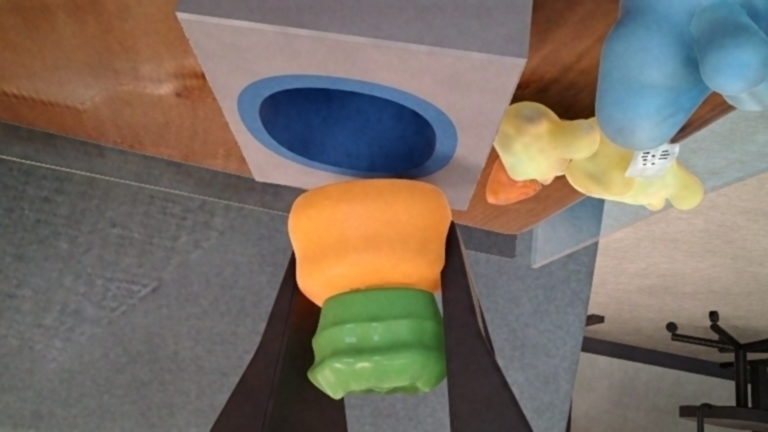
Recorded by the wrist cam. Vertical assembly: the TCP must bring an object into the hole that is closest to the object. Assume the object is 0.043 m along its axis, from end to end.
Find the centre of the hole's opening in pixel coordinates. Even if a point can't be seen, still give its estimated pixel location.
[348, 134]
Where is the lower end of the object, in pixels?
[369, 205]
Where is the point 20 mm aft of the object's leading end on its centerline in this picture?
[375, 289]
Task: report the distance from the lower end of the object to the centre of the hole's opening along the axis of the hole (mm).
10 mm
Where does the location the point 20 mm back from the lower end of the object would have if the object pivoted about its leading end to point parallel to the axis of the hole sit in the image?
[356, 288]
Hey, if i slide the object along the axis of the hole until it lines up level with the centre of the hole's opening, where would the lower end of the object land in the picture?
[376, 165]
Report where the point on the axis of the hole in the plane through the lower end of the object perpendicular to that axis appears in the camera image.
[340, 178]
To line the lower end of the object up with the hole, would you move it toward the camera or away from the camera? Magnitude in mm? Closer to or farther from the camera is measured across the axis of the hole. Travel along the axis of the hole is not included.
Toward, 14 mm
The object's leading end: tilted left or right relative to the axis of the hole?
Left
